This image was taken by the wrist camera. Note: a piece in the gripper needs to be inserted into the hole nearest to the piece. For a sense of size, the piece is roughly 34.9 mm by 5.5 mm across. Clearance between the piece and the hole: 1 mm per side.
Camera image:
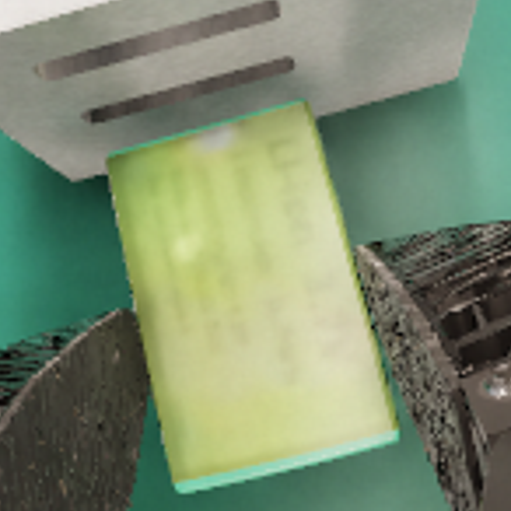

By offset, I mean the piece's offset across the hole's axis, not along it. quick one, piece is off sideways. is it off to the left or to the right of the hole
to the right
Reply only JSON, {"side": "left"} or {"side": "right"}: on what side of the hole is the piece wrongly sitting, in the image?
{"side": "right"}
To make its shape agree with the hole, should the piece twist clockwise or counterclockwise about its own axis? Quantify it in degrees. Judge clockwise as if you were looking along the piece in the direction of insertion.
0 degrees
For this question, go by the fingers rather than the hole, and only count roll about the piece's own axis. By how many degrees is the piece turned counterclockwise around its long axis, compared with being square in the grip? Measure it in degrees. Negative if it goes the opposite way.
0
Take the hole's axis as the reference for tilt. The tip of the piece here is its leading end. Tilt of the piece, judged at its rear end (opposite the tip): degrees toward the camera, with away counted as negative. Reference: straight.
4°
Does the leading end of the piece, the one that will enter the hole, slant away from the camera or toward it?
away
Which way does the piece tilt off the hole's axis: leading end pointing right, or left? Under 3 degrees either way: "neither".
neither
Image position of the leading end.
(206, 129)
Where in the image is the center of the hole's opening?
(187, 91)
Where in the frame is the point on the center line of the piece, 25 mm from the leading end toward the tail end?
(242, 274)
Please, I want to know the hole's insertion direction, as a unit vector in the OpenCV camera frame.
[-0.22, -0.90, 0.37]
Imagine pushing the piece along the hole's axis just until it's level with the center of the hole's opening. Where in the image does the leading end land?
(197, 88)
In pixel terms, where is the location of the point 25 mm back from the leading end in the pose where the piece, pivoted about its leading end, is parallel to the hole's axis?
(241, 276)
